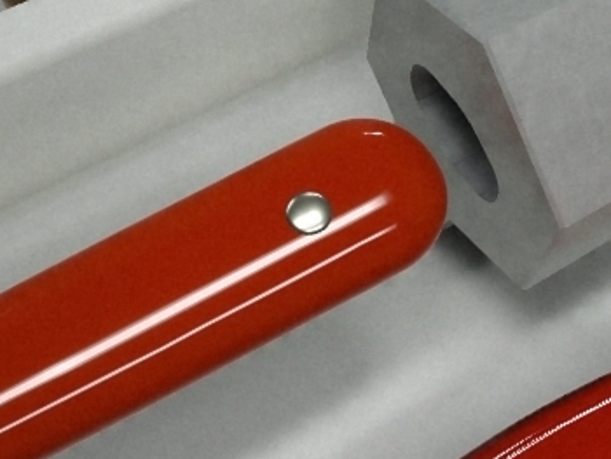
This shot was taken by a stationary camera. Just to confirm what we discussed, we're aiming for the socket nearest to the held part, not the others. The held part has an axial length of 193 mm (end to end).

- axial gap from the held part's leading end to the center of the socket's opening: 0.0073 m
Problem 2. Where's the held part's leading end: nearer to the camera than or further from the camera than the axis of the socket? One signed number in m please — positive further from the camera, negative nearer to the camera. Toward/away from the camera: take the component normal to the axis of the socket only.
-0.0101
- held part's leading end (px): (434, 161)
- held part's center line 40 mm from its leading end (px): (103, 332)
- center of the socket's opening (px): (453, 134)
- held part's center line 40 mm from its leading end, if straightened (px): (104, 334)
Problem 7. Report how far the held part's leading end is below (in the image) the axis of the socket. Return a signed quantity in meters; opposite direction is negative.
+0.0019
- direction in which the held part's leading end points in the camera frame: [0.80, -0.44, 0.40]
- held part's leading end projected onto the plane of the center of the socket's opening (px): (486, 134)
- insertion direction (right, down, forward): [0.80, -0.45, 0.39]
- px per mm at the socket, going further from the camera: 2.7
